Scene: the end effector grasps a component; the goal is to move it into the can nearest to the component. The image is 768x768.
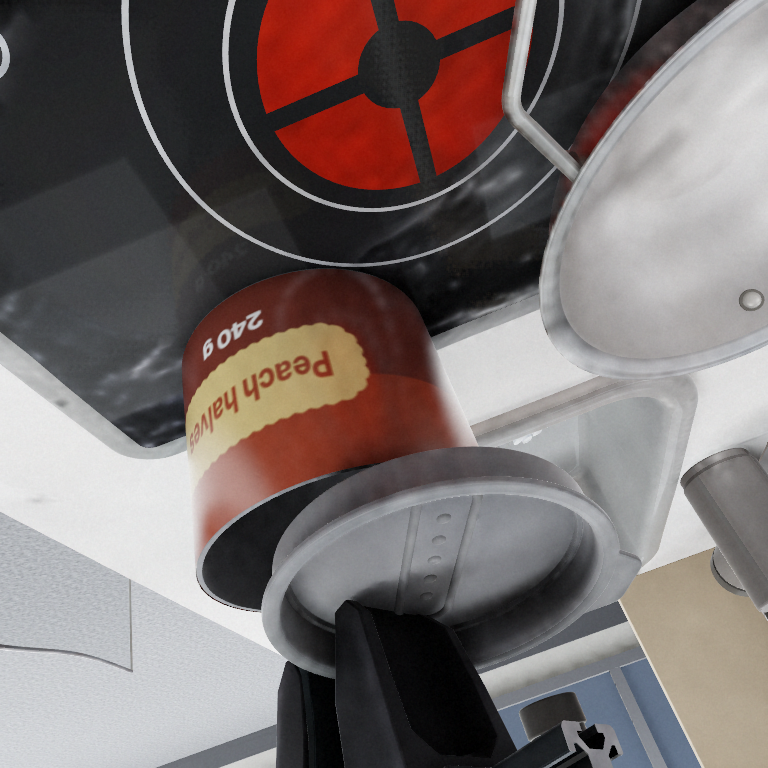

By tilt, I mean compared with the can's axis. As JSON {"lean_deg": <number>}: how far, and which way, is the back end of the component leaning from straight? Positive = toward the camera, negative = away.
{"lean_deg": 10}
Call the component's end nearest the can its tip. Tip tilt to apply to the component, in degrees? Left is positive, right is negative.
+4°
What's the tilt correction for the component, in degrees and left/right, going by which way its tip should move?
4° left
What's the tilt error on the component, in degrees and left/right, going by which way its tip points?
4° right
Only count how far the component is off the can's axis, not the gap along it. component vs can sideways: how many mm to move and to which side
14.8 mm, left
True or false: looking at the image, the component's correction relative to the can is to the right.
False
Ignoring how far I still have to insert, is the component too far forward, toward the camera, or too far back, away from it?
It's too far forward.
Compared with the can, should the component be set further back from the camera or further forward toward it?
Further back
